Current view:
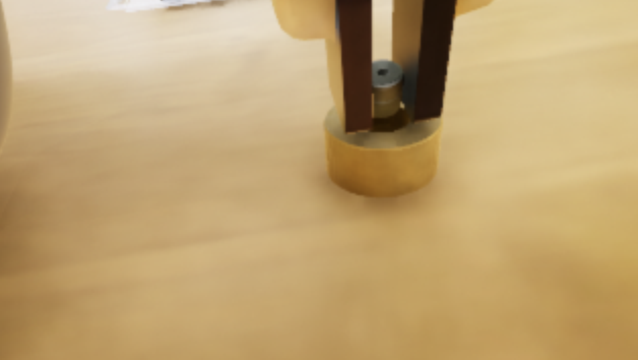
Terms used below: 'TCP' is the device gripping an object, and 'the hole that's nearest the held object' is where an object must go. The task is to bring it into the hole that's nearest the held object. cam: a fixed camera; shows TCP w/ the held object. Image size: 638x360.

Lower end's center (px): (380, 103)
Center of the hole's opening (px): (382, 117)
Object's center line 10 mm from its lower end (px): (382, 73)
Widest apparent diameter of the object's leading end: 40 px
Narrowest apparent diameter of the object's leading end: 29 px
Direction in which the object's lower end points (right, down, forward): [0.10, 0.50, 0.86]
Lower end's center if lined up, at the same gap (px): (382, 103)
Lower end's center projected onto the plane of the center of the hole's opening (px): (380, 118)
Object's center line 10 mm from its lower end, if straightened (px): (381, 66)
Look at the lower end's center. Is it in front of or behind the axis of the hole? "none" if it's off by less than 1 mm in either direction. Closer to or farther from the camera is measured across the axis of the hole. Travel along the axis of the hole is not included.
none
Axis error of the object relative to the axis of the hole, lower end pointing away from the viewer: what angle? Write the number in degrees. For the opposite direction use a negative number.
+17
